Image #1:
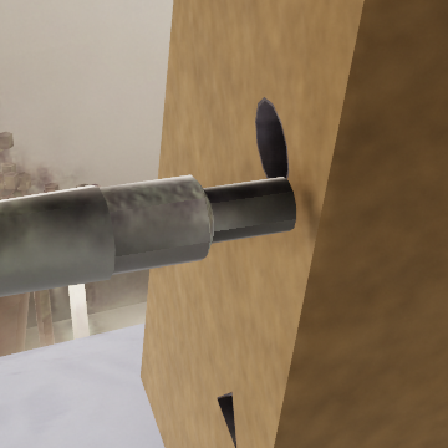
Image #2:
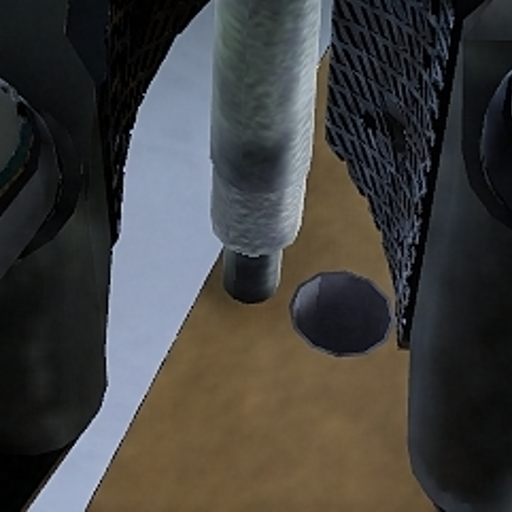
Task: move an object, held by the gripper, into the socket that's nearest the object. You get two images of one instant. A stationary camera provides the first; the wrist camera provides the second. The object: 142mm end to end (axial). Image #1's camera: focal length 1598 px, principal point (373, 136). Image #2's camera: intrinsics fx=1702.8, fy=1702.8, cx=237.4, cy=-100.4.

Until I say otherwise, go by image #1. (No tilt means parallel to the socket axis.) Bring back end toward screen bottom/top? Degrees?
Toward screen bottom, 2°
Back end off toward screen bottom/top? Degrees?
Toward screen top, 2°
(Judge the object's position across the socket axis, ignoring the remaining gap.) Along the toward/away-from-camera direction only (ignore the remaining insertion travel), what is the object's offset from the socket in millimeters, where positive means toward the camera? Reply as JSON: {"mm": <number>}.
{"mm": 7.4}
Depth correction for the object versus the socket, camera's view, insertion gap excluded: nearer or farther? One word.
farther
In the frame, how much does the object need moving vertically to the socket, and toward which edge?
6.7 mm, toward the top edge
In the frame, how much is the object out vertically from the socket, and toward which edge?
6.7 mm, toward the bottom edge
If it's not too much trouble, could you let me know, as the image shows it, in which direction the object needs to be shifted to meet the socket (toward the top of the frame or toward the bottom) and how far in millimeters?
Toward the top of the frame, 6.7 mm
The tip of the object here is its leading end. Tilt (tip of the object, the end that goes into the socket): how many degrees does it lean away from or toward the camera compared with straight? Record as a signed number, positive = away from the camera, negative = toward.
3°
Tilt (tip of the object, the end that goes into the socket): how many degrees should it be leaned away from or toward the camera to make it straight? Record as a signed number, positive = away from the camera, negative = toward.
-3°
